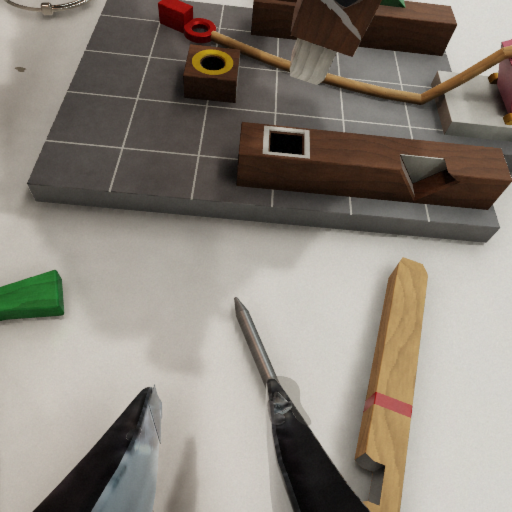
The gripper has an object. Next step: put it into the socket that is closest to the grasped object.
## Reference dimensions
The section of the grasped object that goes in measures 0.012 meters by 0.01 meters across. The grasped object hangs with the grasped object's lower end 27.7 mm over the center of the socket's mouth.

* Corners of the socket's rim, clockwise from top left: (269, 129), (303, 133), (303, 154), (268, 150)
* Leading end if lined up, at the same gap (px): (298, 79)
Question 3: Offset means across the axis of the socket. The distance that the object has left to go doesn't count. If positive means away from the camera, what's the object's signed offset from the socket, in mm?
+3.5 mm
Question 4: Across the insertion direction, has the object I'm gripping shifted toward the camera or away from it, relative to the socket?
It has shifted away from the camera.
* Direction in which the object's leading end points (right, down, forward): [-0.27, 0.50, 0.82]
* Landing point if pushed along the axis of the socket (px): (291, 136)
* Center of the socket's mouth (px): (286, 141)
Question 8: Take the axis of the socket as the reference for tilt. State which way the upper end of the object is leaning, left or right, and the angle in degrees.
Right, 11 degrees
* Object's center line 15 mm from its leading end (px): (321, 33)
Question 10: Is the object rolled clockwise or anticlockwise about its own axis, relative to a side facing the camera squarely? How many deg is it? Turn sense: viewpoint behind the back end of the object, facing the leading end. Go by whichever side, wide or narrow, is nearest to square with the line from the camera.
Anticlockwise, 10°
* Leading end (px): (304, 73)
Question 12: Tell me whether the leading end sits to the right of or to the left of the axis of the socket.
Right
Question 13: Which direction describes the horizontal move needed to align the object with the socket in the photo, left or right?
Left
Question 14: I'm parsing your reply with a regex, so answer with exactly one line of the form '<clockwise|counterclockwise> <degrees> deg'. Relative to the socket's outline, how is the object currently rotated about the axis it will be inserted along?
clockwise 5 deg
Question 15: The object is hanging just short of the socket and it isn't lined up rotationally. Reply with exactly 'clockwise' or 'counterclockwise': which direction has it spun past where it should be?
clockwise
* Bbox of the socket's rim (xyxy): [268, 129, 303, 154]
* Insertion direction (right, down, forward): [-0.09, 0.54, 0.84]
